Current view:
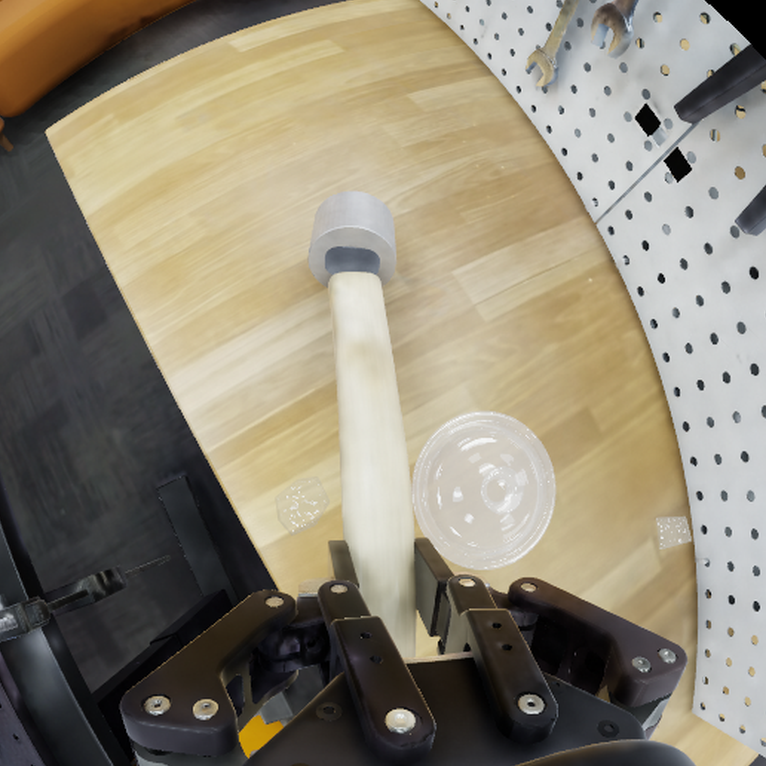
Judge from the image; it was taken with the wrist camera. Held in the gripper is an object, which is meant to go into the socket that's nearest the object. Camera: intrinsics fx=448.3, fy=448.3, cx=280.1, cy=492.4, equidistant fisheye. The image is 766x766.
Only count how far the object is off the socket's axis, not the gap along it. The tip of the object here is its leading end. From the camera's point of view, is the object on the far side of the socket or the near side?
The far side
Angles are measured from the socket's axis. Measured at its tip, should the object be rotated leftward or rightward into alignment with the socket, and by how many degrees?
Rightward, 7°
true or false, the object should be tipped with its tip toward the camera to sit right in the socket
false
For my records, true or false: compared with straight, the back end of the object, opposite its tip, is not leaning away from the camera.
False
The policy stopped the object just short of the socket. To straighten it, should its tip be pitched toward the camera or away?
Its tip should be pitched away from the camera.
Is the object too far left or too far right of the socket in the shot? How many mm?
Right, 2 mm
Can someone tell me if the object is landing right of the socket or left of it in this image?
It's landing right of it.
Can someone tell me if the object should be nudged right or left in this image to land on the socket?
It should be nudged left.
